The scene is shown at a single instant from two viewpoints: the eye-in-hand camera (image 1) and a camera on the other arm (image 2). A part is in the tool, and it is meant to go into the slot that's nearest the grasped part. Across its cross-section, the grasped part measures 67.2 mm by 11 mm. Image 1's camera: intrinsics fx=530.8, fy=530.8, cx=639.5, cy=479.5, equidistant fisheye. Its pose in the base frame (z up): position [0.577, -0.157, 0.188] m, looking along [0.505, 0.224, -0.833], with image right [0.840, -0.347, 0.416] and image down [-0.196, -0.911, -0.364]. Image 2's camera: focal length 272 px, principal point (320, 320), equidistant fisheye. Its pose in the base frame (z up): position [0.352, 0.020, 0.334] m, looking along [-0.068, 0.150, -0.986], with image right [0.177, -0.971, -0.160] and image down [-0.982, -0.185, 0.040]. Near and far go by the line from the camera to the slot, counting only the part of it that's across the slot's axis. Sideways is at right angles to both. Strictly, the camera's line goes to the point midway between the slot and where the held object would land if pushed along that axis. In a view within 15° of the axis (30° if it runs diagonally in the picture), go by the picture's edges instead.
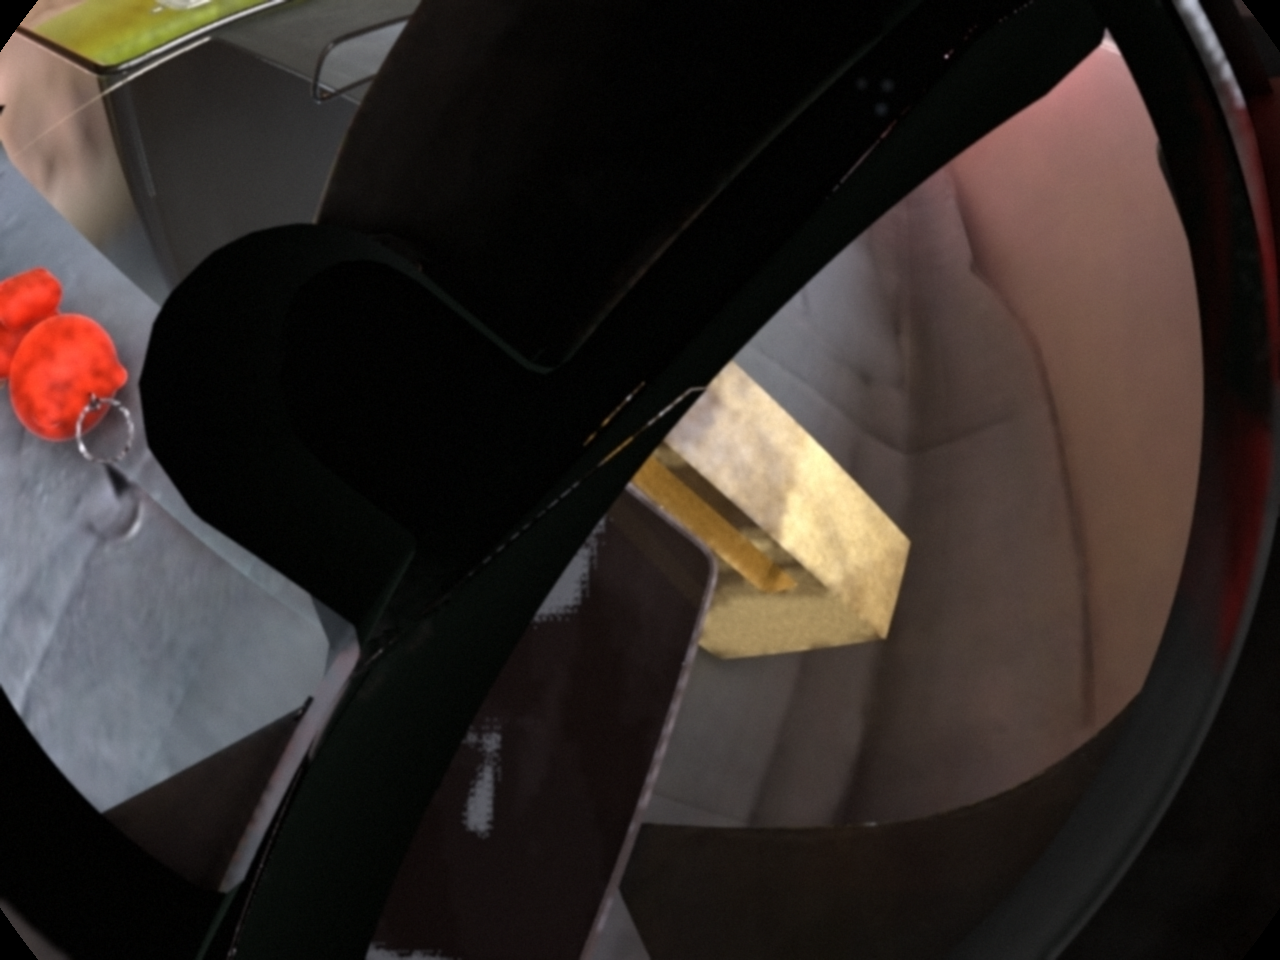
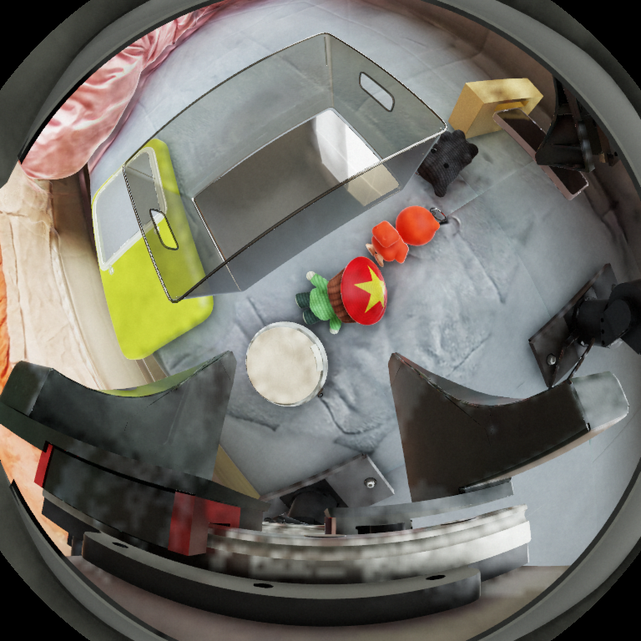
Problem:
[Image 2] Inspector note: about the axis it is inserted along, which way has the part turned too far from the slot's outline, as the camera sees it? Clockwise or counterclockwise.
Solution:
clockwise

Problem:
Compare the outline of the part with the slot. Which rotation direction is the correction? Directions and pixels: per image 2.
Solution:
Counterclockwise

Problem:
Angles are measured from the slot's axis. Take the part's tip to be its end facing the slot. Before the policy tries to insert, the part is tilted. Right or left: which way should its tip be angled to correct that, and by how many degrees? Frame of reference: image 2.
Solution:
Right, 10.8 degrees

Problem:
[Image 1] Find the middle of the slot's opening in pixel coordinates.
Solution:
(690, 511)

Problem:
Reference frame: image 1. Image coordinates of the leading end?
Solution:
(623, 490)

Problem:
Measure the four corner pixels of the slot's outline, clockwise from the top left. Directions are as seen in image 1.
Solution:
(597, 409), (799, 585), (765, 594), (575, 433)

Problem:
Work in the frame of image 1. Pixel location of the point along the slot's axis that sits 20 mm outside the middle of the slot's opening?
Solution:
(655, 572)

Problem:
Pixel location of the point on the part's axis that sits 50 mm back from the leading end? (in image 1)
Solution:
(545, 663)

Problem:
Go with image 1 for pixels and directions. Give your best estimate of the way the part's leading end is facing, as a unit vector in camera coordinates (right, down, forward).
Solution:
[0.31, -0.71, 0.63]

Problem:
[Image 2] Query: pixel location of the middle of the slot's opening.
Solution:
(512, 105)

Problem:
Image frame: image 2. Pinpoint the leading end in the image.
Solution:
(504, 111)

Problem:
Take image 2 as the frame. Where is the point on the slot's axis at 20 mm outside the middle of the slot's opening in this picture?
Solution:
(521, 116)

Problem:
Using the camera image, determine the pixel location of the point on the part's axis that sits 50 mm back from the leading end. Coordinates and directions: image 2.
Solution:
(532, 137)

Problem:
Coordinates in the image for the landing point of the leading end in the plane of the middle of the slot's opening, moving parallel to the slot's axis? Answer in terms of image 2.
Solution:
(502, 109)

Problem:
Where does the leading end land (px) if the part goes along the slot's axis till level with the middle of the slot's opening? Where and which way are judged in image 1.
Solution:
(631, 478)
